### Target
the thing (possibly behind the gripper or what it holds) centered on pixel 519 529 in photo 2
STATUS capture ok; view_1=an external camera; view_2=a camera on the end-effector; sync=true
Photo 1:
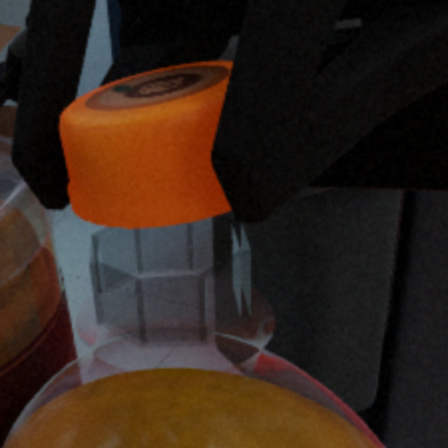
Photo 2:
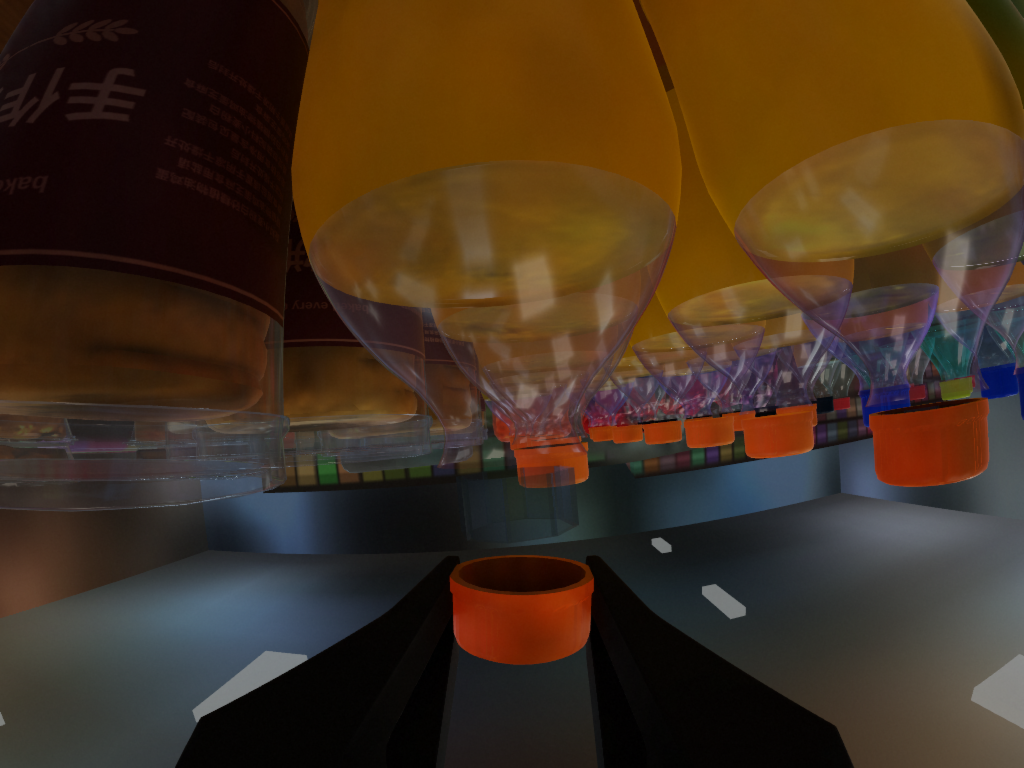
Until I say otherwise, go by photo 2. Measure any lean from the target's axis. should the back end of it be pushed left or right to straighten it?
right
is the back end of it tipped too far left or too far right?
left
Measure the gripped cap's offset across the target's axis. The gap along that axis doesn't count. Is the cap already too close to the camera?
Yes
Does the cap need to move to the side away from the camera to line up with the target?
Yes
